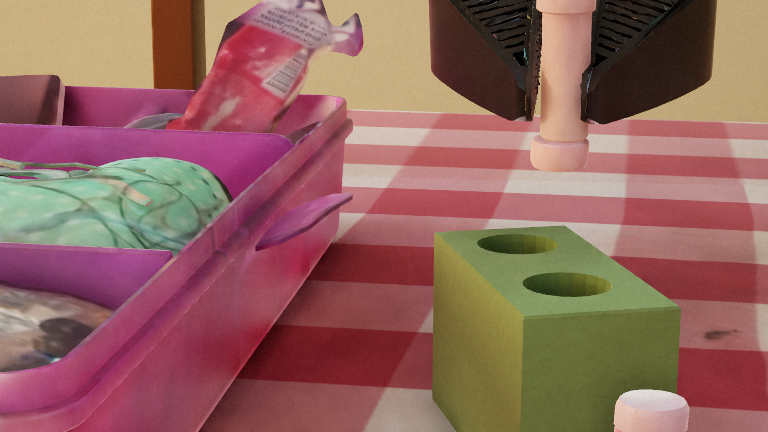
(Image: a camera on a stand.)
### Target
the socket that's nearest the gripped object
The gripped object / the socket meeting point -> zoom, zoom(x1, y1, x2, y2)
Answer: zoom(418, 0, 768, 350)
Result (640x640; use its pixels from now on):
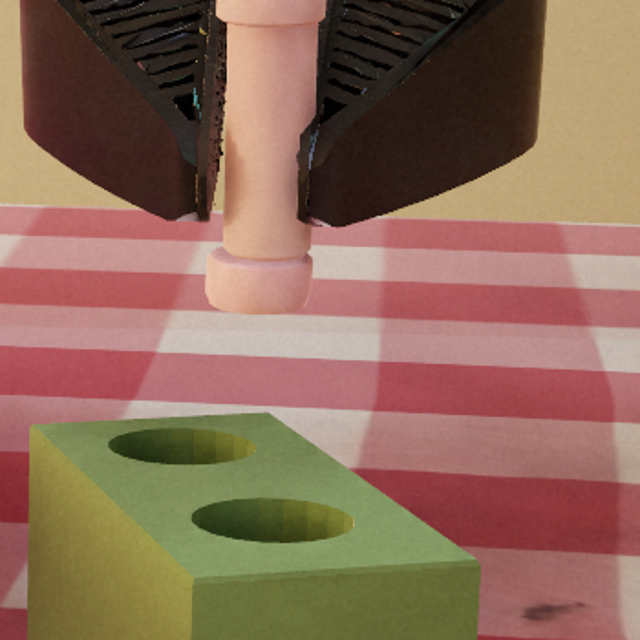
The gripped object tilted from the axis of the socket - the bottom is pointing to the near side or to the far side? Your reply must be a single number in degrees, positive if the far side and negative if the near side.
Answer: 3
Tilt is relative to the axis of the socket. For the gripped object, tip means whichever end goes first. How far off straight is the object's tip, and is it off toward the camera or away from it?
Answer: 3°, away from the camera
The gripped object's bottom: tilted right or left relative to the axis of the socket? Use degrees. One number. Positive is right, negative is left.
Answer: 0
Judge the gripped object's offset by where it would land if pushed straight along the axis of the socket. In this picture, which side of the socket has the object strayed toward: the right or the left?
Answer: It has strayed toward the right.
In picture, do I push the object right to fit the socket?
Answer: No
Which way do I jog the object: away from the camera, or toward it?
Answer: away
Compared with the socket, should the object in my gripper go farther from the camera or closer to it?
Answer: It should go farther from the camera.
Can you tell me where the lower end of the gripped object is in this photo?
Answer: [257, 302]
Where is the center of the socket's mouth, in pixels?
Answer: [181, 446]
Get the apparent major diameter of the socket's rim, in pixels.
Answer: 148 px
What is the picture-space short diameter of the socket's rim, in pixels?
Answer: 37 px
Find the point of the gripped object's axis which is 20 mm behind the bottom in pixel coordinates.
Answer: [263, 137]
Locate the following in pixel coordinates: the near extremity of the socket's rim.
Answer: [180, 465]
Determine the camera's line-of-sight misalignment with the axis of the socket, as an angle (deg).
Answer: 75°
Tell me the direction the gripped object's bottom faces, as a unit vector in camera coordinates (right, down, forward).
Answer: [0.00, 0.96, 0.29]
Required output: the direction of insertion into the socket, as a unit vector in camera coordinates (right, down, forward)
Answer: [0.00, 0.97, 0.23]
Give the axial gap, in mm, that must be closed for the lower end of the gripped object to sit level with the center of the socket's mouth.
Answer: 19.0 mm
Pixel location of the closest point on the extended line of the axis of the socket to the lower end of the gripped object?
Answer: [185, 293]
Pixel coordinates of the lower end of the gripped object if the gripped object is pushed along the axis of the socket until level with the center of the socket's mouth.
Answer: [252, 457]
